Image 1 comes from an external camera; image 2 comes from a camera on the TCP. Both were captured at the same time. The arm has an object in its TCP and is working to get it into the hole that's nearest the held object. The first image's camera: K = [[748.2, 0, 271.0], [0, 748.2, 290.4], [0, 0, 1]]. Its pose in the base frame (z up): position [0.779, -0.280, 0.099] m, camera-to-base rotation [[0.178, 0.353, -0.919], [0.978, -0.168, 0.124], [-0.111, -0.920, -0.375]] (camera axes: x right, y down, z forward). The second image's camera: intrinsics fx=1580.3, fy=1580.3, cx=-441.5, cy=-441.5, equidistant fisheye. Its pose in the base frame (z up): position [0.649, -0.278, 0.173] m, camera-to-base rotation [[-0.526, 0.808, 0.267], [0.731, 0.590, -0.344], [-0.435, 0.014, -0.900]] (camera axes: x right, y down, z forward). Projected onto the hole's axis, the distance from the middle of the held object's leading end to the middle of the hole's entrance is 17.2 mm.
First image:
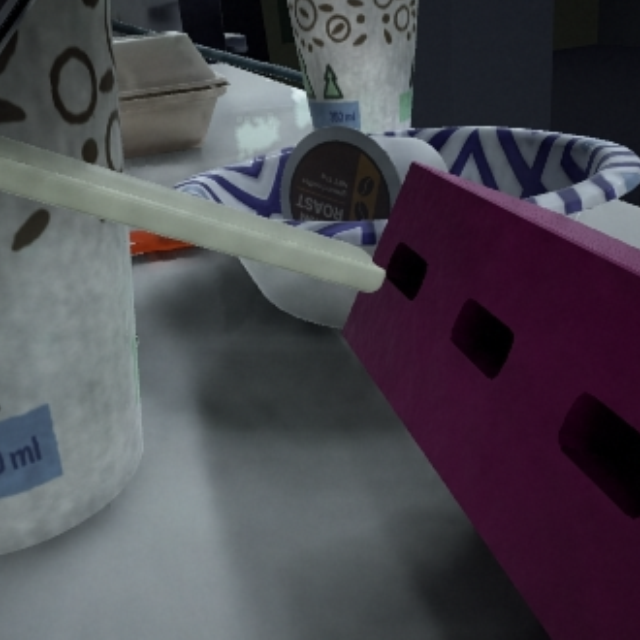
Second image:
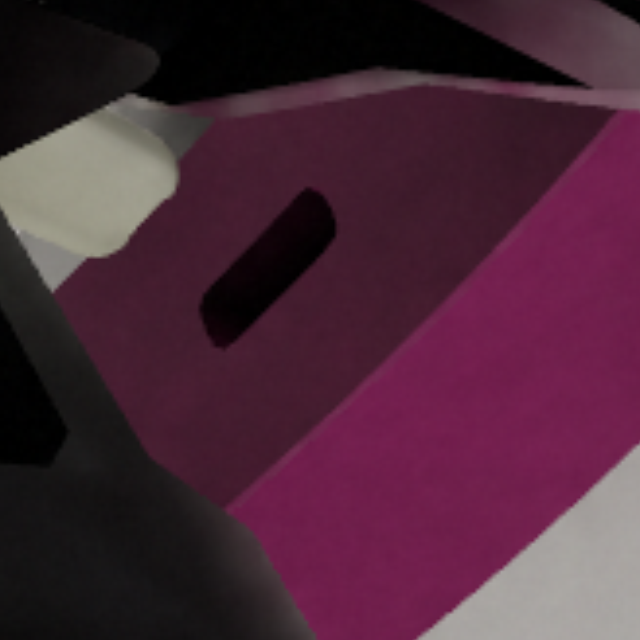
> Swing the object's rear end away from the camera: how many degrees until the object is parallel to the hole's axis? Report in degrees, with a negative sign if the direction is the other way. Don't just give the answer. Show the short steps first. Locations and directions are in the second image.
Leading end at (143, 210)
10 mm back along its center line: (43, 159)
If it were straight, that would be at (43, 159)
The difference has a component of 0.7 px away from the camera
At about 7.34 px/mm, that's 0.7 / 7.34 = 0.1 mm
Its rear end leans asin(0.1 / 10) = 1° that way, so its leading end points toward the camera
=> -1
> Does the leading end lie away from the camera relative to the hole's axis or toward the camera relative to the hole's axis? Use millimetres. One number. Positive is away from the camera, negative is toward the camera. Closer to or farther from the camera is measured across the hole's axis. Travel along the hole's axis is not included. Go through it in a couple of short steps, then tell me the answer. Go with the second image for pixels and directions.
The second image: leading end at (143, 210), hole at (266, 268)
The first image: leading end at (374, 272), hole at (480, 336)
Let g be the gap along the axis, d the offset away from the second image's camera, and s the offset downward in the second image
s ≈ 0.1 mm
In the second image it looks 10.3 mm out along the axis: 0.76 g + 0.65 d = 10.3
In the first image it looks -4.1 mm across the axis (down is positive): 0.98 d - 0.18 s = -4.1
Solving: g = 17.1 mm, d = -4.2 mm
=> -4.2
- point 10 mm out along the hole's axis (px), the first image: (415, 317)
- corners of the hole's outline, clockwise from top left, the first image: (467, 294), (518, 335), (494, 384), (447, 337)
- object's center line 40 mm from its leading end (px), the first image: (62, 179)
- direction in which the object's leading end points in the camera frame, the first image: [0.93, 0.26, 0.28]
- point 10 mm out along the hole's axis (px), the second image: (182, 227)
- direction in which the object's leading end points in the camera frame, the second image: [0.85, 0.52, 0.09]
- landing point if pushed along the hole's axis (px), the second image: (295, 284)
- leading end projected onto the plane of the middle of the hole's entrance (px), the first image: (486, 306)
